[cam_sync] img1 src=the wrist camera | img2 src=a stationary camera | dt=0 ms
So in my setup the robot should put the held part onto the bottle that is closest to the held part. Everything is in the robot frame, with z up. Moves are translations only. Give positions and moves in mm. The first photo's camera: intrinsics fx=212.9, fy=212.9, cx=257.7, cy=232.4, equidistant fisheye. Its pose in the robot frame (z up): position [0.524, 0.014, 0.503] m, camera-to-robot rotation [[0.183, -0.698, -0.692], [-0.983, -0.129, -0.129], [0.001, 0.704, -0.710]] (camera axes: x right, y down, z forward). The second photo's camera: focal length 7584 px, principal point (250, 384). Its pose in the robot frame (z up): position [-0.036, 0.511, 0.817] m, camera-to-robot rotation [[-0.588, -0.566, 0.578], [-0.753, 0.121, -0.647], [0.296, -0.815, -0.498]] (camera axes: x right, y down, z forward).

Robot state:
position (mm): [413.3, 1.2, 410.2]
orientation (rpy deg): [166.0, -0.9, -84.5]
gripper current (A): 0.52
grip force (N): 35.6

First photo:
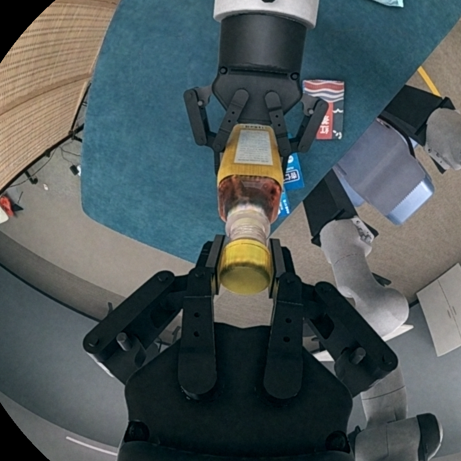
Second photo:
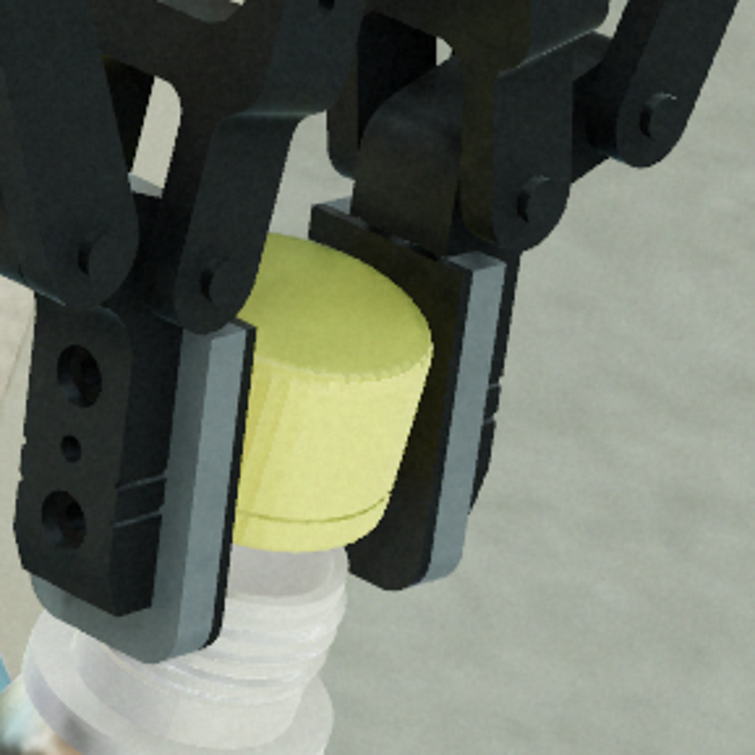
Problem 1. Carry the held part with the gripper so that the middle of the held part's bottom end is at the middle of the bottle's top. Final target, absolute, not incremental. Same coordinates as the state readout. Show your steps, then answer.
Now at [413.3, 1.2, 410.2]
Move by [-2.0, -0.4, -6.8]
x: 413.3 - 2.0 = 411.3
y: 1.2 - 0.4 = 0.8
z: 410.2 - 6.8 = 403.4
Answer: [411.3, 0.8, 403.4]
